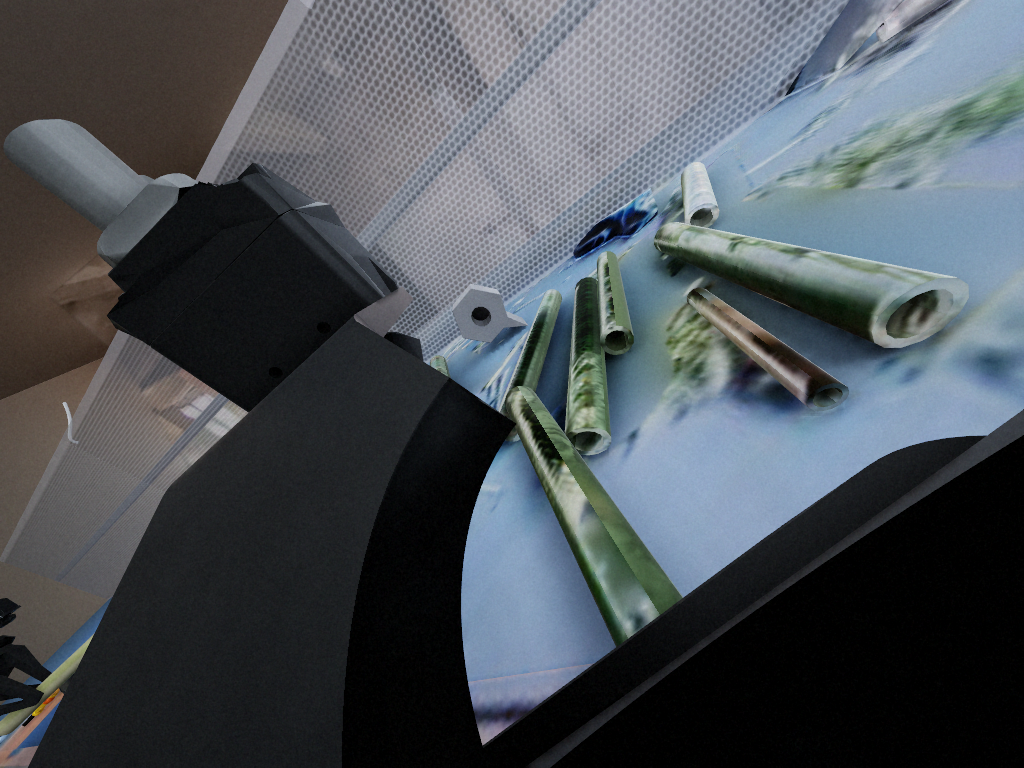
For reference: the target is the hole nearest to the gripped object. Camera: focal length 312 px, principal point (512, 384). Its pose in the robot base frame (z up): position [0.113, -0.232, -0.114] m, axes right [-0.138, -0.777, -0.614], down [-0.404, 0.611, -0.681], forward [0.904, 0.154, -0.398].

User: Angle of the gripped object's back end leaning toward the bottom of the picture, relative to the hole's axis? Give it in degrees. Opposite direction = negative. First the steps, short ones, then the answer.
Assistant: Leading end at (520, 401)
50 mm back along its center line: (541, 436)
If it were straight, that would be at (534, 439)
The difference has a component of 2.2 px toward the top of the picture
At about 1.41 px/mm, that's 2.2 / 1.41 = 1.6 mm
Its back end leans asin(1.6 / 50) = 2° that way, so its leading end points toward the bottom of the picture
So: -2

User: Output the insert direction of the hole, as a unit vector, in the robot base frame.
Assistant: [1.00, 0.00, 0.00]

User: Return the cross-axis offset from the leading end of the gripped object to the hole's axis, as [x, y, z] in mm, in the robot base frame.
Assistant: [0.0, 4.2, 23.0]

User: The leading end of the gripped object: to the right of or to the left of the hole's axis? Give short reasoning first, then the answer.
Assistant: Leading end at (520, 401), hole at (481, 316)
Gap along the axis ≈ 229.6 mm
Pushed straight in, it lands at (494, 327)
Its miss has a component of 12.6 px to the right
Scale that way ≈ 0.72 px/mm
Offset = 12.6 / 0.72 = 17.5 mm
So: Right

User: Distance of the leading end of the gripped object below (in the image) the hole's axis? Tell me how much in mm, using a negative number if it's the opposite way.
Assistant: 15.4

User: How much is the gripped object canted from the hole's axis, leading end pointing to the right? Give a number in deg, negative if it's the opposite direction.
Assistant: -5

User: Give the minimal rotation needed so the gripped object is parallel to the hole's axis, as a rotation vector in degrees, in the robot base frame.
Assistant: [0, 2, -5]

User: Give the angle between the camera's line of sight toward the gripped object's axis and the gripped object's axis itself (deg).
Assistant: 29 degrees

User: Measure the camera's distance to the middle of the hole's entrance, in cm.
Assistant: 44.3 cm
